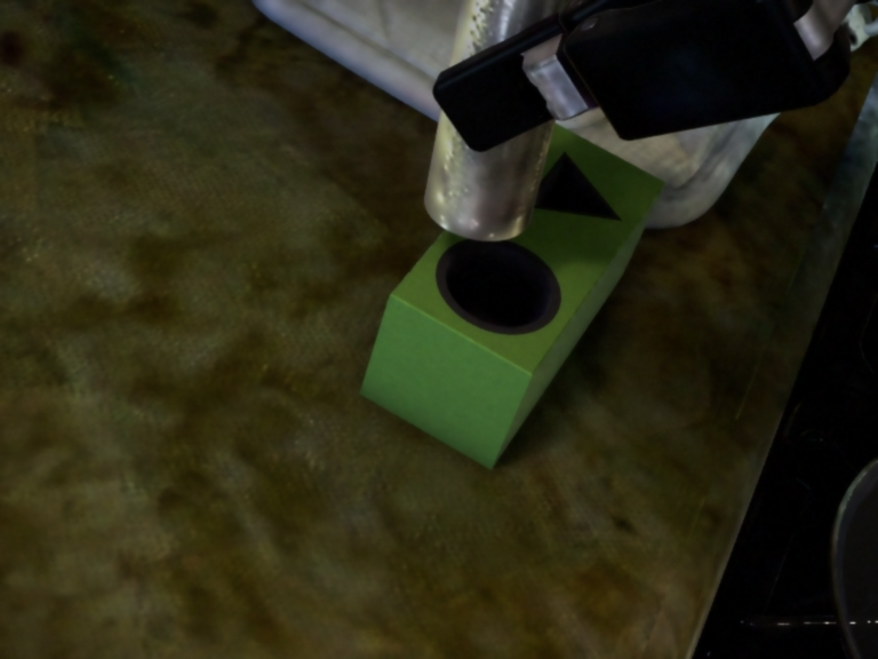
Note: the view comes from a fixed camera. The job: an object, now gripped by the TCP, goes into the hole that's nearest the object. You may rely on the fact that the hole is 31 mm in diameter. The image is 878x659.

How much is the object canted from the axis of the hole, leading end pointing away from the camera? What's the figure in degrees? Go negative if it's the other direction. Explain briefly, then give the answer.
If it were straight, the object would be seen about 47° from end-on
It's seen about 56° from end-on
Its tail end leans 56 - 47 = 9° away from the camera, so its leading end points toward the camera
Answer: -9
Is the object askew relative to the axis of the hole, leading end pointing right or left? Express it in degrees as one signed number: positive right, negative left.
+6
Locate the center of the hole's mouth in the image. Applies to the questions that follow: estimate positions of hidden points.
[498, 284]
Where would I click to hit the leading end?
[477, 209]
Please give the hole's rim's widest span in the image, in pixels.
109 px
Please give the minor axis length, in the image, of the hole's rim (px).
77 px
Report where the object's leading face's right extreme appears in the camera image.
[530, 223]
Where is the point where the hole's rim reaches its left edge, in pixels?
[447, 265]
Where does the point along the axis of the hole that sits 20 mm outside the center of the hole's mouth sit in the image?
[517, 236]
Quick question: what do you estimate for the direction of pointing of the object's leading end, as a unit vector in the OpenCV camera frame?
[-0.16, 0.76, 0.63]
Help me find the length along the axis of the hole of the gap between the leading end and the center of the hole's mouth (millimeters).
23.0 mm
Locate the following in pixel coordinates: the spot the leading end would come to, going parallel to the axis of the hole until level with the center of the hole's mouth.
[457, 266]
